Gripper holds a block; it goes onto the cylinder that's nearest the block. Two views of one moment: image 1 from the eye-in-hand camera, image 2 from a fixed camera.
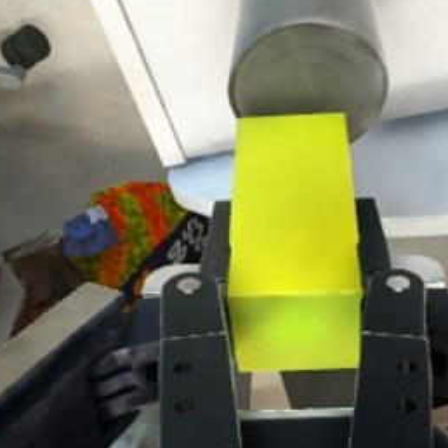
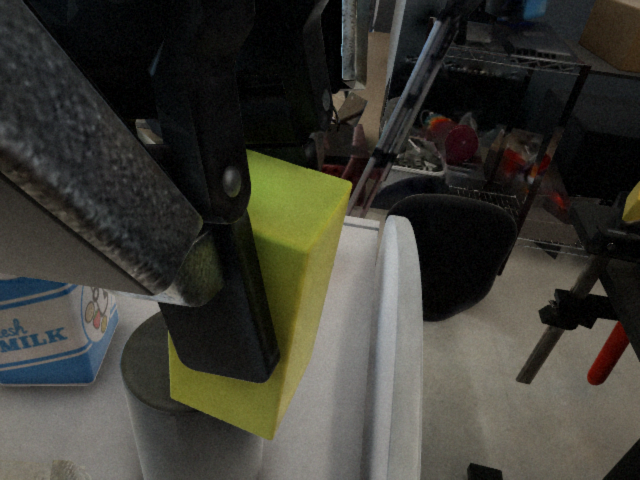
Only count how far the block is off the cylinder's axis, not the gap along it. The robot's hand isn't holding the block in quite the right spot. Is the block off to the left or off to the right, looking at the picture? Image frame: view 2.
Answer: It's off to the right.
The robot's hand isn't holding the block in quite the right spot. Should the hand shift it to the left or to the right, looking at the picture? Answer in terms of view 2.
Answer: It should shift it to the left.
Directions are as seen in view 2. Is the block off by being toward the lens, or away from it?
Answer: Toward the lens, 14 mm.
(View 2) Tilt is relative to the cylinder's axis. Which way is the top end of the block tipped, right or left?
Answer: It's tipped right.
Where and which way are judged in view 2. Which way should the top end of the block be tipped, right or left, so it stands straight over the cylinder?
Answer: It should be tipped left.
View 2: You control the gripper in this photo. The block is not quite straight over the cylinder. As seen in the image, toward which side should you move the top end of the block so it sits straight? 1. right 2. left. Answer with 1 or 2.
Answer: 2
